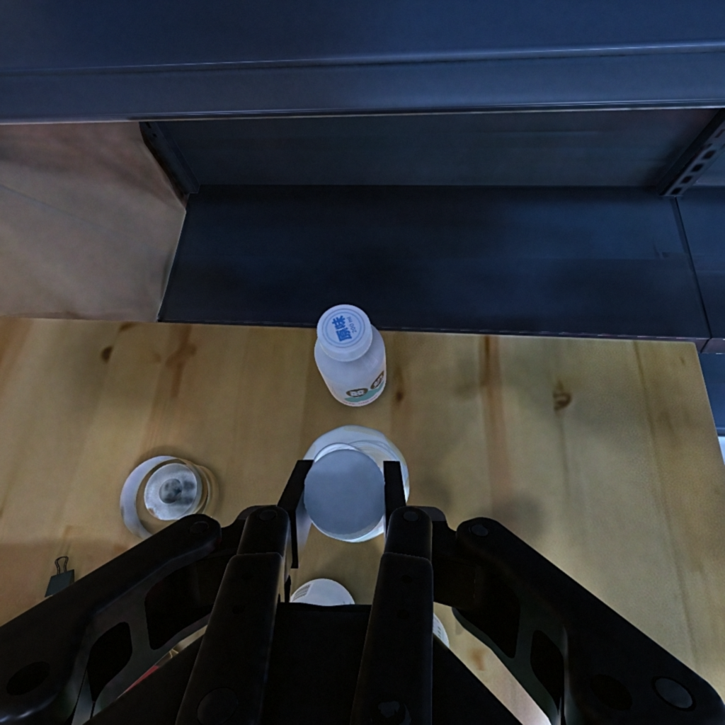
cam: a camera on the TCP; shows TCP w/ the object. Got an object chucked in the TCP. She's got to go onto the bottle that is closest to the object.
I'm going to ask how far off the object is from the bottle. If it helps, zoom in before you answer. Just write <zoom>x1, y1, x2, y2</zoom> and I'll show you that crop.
<zoom>250, 390, 450, 590</zoom>
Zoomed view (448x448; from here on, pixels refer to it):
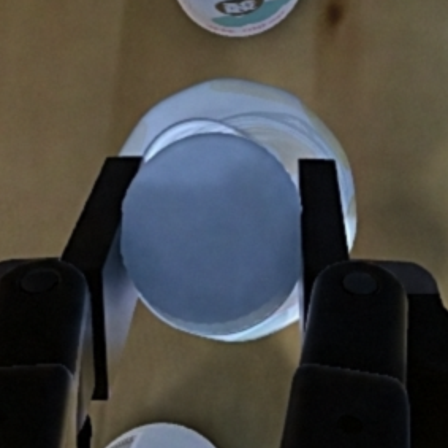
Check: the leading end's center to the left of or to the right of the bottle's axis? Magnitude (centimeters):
right, 0.59 cm
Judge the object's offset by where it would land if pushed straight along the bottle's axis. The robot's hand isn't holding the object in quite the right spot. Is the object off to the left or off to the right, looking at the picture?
It's off to the right.
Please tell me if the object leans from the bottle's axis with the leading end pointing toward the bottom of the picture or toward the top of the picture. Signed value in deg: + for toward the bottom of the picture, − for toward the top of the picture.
+9
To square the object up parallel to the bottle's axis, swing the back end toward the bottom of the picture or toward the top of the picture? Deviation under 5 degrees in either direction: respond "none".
down
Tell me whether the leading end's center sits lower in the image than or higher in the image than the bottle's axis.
lower
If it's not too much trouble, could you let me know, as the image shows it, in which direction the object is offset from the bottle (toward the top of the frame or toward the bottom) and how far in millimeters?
Toward the bottom of the frame, 11.2 mm
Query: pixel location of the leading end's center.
(218, 239)
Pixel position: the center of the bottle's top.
(198, 181)
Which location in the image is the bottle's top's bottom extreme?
(197, 248)
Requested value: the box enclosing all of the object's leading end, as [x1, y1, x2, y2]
[132, 152, 306, 336]
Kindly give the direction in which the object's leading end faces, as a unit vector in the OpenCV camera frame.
[0.06, 0.49, 0.87]
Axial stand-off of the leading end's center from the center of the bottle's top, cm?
Unclear from nearly end-on: about 1.30 to 3.20 cm. A look from the side would settle it.
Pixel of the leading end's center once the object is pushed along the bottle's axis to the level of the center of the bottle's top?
(228, 242)
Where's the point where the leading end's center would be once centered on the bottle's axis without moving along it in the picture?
(185, 172)
